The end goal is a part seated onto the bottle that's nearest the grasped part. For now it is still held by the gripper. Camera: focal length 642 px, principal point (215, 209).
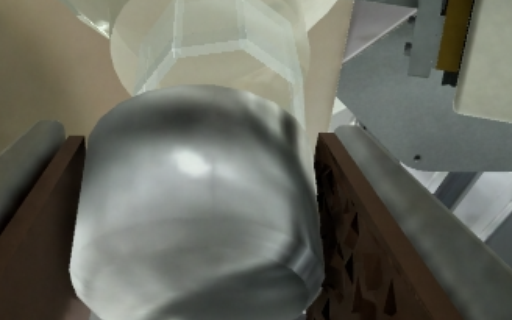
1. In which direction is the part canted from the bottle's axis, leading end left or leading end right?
Right

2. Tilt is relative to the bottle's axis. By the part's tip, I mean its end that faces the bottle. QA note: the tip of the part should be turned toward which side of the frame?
Left

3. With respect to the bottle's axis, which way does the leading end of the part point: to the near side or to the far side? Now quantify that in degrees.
15 deg to the near side

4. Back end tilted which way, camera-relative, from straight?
Away from the camera.

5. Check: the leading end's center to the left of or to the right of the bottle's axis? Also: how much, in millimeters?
3.2 mm left

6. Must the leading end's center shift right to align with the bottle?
Yes

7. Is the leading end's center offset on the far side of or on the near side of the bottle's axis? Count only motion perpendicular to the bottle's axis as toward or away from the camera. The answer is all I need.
Far side

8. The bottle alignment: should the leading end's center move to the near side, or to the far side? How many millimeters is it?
2.6 mm to the near side

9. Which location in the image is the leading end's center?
(199, 163)

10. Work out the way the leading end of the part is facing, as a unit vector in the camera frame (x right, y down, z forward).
[0.00, -0.84, 0.55]

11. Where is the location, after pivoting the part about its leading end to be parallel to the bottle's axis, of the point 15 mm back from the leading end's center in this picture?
(200, 243)

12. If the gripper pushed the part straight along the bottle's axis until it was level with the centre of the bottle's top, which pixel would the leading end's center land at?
(199, 136)

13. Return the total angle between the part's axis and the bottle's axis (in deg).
15
